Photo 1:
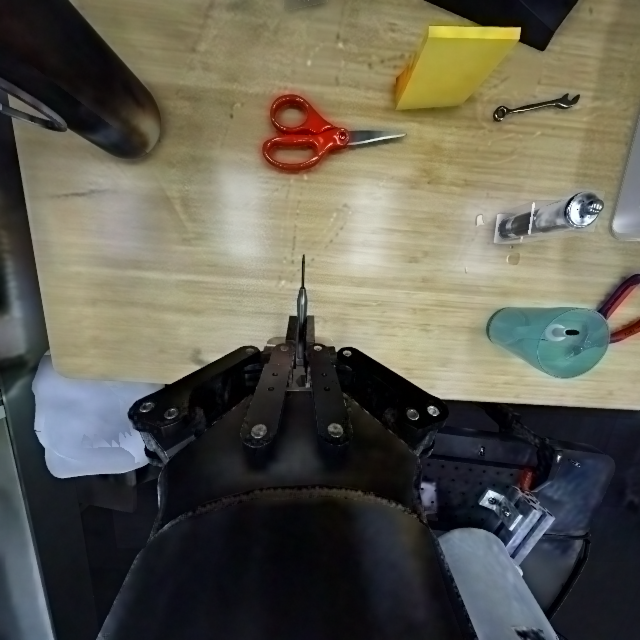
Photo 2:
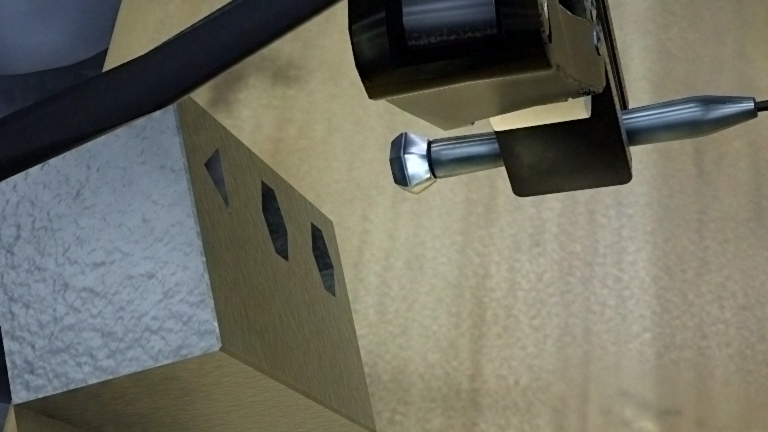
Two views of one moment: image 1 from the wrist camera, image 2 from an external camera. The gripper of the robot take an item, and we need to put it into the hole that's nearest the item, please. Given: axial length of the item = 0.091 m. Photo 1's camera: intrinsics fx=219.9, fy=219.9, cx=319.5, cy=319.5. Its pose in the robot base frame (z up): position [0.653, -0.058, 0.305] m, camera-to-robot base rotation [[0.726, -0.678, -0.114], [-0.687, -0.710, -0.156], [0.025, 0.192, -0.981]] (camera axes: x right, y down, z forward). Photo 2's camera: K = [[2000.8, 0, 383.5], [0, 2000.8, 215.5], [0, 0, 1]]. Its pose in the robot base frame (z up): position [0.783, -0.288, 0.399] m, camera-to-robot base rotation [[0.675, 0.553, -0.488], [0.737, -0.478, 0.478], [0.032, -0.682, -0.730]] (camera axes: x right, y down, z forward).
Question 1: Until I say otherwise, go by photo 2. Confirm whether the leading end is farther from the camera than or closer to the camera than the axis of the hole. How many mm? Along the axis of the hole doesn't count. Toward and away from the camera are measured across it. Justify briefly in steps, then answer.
Photo 2: leading end at (395, 165), hole at (274, 221)
Photo 1: leading end at (300, 363), hole at (304, 380)
Let g be the gap along the axis, d the offset away from photo 2's camera, and s the offset downward in photo 2
s ≈ -4.0 mm
In photo 2 it looks 24.6 mm out along the axis: 0.97 g + 0.23 d = 24.6
In photo 1 it looks -0.9 mm across the axis (right is positive): -0.61 d + 0.79 s = -0.9
Solving: g = 26.2 mm, d = -3.7 mm
So: Closer, 3.7 mm
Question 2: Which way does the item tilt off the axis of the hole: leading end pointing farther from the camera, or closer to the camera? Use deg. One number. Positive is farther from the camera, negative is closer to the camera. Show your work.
If it were straight, the item would be seen about 80° from end-on
It's seen about 75° from end-on
Its tail end leans 80 - 75 = 5° closer to the camera, so its leading end points farther from the camera
So: 5
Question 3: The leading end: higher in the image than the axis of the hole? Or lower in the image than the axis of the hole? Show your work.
Leading end at (395, 165), hole at (274, 221)
Gap along the axis ≈ 26.1 mm
Pushed straight in, it lands at (265, 202)
Its miss has a component of 20.8 px up in the image
Scale that way ≈ 5.22 px/mm
Offset = 20.8 / 5.22 = 4.0 mm
So: Higher
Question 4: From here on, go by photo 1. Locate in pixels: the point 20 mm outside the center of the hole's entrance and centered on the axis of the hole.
(301, 364)
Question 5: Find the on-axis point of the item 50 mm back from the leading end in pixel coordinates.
(302, 310)
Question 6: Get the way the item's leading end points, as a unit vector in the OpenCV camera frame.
[-0.07, 0.86, 0.50]
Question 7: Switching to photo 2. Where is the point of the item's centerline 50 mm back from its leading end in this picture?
(657, 123)
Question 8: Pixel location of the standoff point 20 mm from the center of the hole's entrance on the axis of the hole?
(373, 193)
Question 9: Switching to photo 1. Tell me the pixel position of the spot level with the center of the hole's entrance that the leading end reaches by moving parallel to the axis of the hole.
(304, 385)
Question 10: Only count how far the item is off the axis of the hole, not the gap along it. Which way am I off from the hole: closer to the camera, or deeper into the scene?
Closer to the camera.
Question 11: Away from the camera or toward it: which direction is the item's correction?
Away from the camera.
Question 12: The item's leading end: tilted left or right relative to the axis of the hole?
Left
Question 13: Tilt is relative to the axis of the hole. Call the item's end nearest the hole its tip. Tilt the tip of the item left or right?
Right
